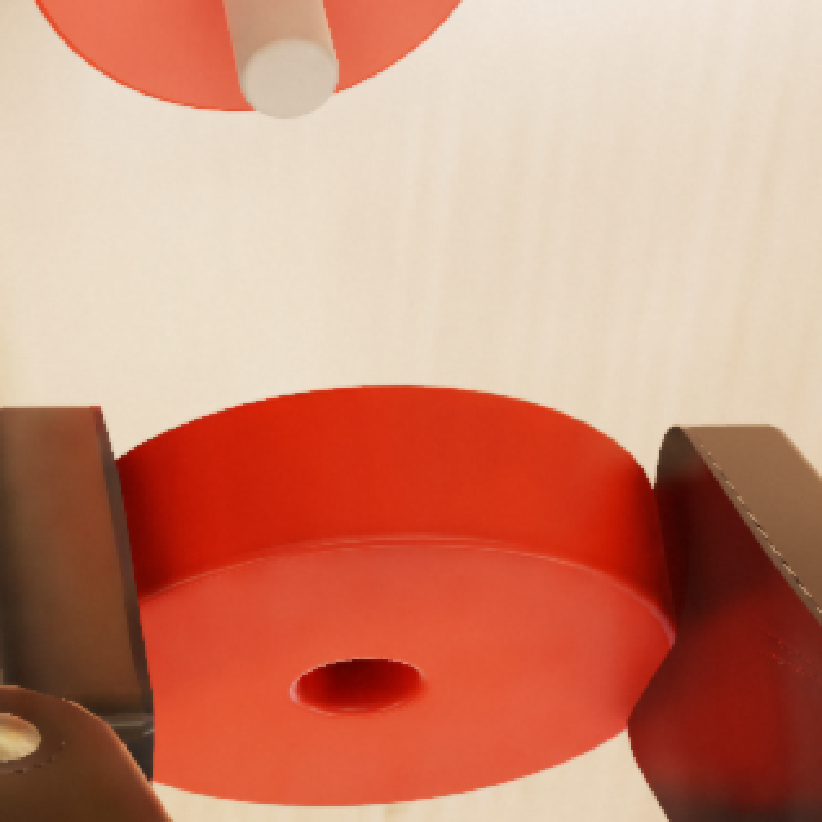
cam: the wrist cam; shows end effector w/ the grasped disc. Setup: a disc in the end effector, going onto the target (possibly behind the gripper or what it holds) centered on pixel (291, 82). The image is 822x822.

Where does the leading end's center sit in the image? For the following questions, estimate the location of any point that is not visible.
[351, 536]

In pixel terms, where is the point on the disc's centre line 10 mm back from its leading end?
[366, 685]

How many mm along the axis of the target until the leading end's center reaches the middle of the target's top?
35 mm

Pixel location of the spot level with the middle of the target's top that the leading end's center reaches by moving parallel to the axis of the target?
[277, 189]

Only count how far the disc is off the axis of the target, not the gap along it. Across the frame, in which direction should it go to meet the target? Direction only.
right

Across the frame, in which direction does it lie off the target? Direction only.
left

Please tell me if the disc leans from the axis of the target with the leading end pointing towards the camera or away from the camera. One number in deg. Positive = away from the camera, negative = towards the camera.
-16

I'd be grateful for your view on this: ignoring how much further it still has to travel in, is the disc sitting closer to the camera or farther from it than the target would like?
farther

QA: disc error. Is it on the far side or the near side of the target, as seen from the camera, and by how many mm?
Far side, 9 mm

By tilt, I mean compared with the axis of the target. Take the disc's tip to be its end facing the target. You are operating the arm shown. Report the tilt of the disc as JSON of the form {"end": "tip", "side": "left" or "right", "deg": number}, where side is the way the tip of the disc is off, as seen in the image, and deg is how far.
{"end": "tip", "side": "right", "deg": 6}

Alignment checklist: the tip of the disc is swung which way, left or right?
right
